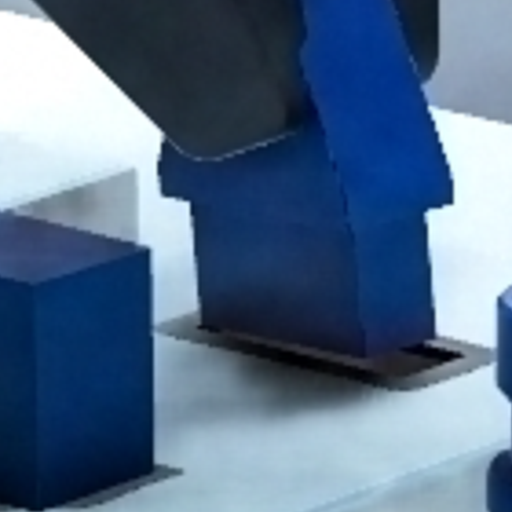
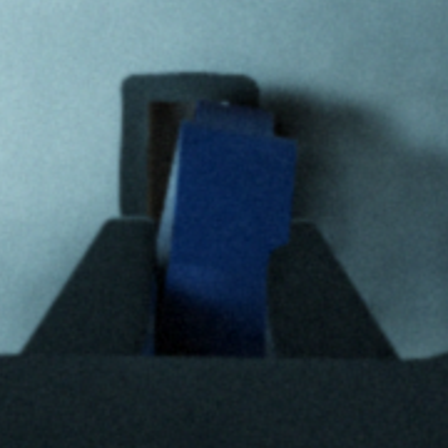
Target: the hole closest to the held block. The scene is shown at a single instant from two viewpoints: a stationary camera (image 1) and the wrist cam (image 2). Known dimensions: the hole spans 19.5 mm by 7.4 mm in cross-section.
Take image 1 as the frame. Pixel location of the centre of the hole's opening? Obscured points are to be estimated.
(330, 341)
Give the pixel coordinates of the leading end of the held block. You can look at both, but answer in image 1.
(318, 332)
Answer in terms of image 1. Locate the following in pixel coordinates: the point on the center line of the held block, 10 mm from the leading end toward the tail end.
(305, 194)
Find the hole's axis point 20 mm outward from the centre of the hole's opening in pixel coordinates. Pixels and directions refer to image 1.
(329, 67)
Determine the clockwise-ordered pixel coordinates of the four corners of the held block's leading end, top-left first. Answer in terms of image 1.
(199, 325), (273, 304), (438, 339), (364, 360)
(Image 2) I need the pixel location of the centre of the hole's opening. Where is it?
(188, 205)
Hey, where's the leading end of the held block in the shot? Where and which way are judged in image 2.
(214, 200)
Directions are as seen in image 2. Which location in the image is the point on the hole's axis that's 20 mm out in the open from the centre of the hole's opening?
(181, 278)
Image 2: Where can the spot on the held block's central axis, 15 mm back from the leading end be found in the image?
(215, 271)
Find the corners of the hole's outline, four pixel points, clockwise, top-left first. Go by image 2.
(147, 99), (231, 101), (228, 308), (146, 306)
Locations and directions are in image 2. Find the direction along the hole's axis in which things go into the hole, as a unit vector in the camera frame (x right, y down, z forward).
[0.11, -0.25, 0.96]
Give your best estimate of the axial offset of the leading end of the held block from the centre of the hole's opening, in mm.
1
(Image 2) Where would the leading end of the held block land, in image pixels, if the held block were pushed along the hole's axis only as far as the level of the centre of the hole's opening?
(215, 196)
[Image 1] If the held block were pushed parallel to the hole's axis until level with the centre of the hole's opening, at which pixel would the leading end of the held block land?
(318, 351)
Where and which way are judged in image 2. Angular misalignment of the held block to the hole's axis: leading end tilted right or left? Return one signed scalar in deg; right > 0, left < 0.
-1
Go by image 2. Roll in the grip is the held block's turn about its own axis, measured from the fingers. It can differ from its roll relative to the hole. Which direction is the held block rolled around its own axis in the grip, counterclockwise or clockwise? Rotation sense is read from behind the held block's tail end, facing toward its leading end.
clockwise
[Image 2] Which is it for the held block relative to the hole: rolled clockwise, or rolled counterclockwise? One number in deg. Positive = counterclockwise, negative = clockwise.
-11
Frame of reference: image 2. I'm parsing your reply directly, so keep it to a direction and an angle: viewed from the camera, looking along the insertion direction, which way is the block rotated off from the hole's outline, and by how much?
clockwise 11°
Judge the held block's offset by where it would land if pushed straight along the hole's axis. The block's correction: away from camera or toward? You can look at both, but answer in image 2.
Away from the camera.
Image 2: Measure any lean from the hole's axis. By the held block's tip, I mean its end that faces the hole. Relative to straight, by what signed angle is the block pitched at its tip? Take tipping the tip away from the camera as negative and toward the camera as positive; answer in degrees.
+5°
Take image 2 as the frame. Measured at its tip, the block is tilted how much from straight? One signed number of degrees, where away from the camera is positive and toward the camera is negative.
-5°
